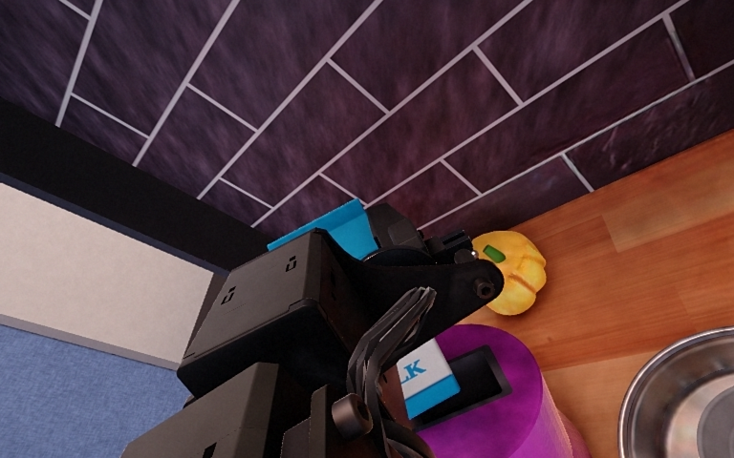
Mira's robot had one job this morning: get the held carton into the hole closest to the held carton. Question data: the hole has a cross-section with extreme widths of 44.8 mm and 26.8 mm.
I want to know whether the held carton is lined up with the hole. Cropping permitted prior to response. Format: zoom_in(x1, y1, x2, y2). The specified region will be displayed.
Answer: zoom_in(240, 138, 560, 458)
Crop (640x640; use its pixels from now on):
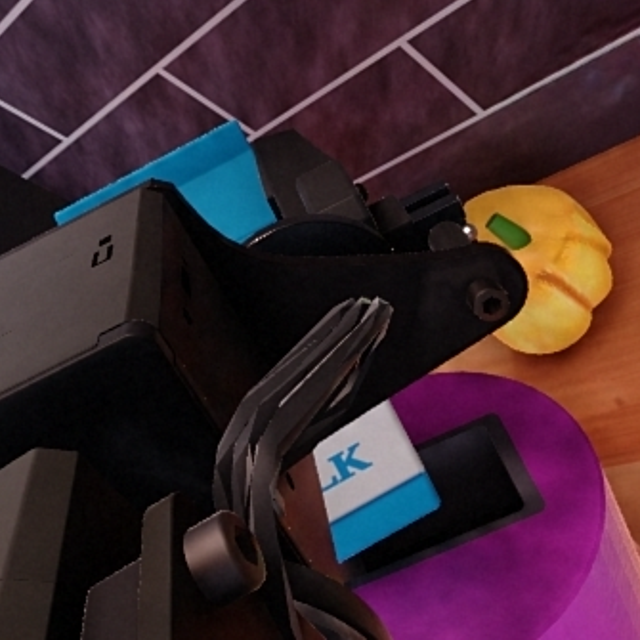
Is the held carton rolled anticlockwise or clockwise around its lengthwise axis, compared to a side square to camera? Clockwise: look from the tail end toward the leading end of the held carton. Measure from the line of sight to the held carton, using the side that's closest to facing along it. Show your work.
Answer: Across its leading end, its midline runs from x=257, y=568 to x=424, y=476
Square to the camera, that would run from x=259, y=573 to x=422, y=472
So it's rolled about 5° clockwise
=> Clockwise
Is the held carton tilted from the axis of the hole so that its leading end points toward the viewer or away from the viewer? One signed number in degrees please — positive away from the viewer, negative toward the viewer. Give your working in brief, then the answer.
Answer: Leading end at x=341, y=522
50 mm back along its center line: x=242, y=342
If it were straight, that would be at x=242, y=364
The difference has a component of 22.9 px away from the viewer
At about 2.52 px/mm, that's 22.9 / 2.52 = 9.1 mm
Its tail end leans asin(9.1 / 50) = 10° that way, so its leading end points toward the viewer
=> -10
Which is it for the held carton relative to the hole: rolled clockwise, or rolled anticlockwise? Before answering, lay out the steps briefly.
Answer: Across its leading end, its midline runs from x=257, y=568 to x=424, y=476
Matched to the hole, that would run from x=257, y=558 to x=429, y=485
So it's rolled about 9° anticlockwise
=> Anticlockwise
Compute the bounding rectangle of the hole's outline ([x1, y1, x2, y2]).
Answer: [320, 423, 527, 585]
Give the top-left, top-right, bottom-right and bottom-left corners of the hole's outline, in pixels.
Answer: x=320, y=493, x=484, y=423, x=527, y=507, x=337, y=585
